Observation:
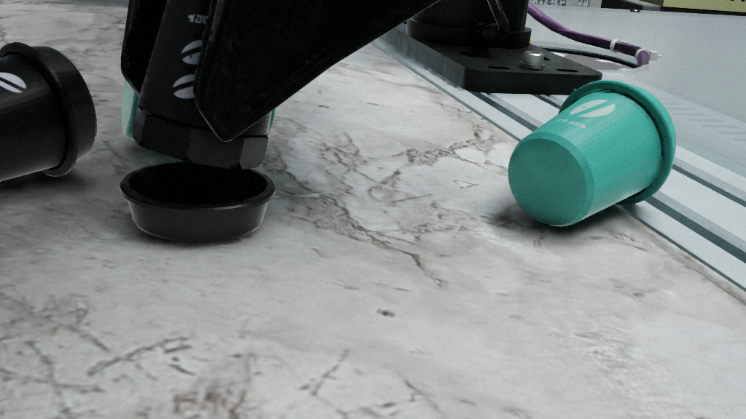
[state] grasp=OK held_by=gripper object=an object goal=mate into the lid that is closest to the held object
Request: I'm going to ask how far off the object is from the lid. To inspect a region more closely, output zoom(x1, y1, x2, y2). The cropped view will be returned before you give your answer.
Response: zoom(80, 60, 310, 290)
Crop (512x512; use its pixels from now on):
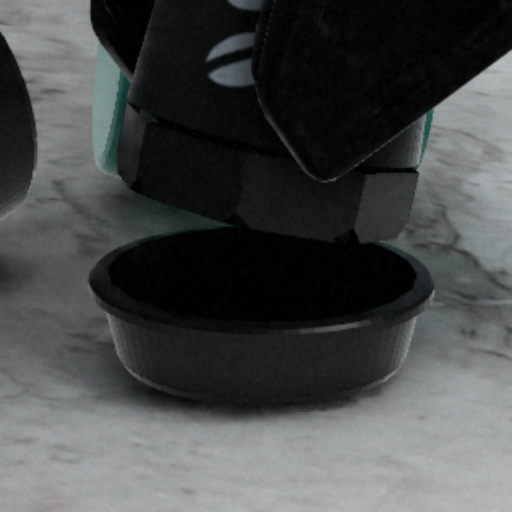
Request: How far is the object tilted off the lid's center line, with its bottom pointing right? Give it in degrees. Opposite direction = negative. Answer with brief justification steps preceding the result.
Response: Bottom at [259, 203]
10 mm back along its center line: [278, 112]
If it were straight, that would be at [260, 111]
The difference has a component of 18.7 px right
At about 9.75 px/mm, that's 18.7 / 9.75 = 1.9 mm
Its tail end leans asin(1.9 / 10) = 11° that way, so its bottom points left
Answer: -11
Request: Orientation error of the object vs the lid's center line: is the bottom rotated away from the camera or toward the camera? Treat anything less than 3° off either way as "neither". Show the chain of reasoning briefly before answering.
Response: If it were straight, the object would be seen about 74° from end-on
It's seen about 80° from end-on
Its tail end leans 80 - 74 = 6° away from the camera, so its bottom points toward the camera
Answer: Toward
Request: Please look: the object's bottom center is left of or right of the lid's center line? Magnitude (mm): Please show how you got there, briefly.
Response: Bottom at [259, 203], lid at [264, 271]
Gap along the axis ≈ 7.6 mm
Pushed straight in, it lands at [258, 271]
Its miss has a component of 6.1 px left
Scale that way ≈ 9.5 px/mm
Offset = 6.1 / 9.5 = 0.6 mm
Answer: Left, 0.6 mm
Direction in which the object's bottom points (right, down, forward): [-0.25, 0.95, 0.20]
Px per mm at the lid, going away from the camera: 2.9
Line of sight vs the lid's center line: 72°
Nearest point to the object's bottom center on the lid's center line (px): [265, 203]
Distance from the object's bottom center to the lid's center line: 0.6 mm
